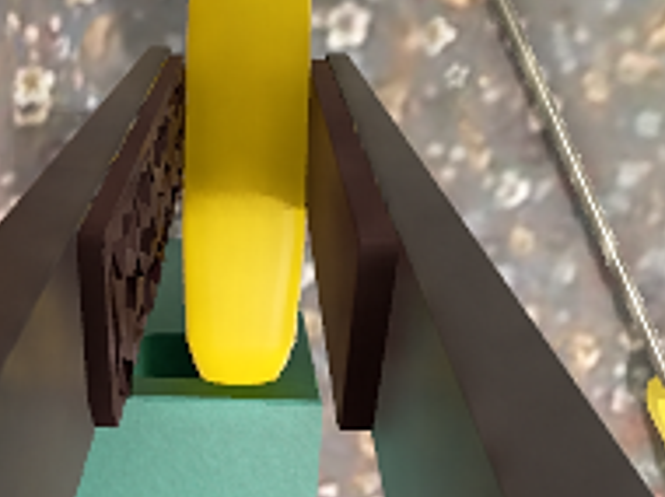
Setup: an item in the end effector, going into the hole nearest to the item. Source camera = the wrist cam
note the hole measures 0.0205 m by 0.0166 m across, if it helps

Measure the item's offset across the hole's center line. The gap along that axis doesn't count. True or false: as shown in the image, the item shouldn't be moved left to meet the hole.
False
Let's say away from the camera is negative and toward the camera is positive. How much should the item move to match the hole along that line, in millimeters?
-9 mm
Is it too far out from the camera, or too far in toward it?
Too far in toward the camera, 9 mm.
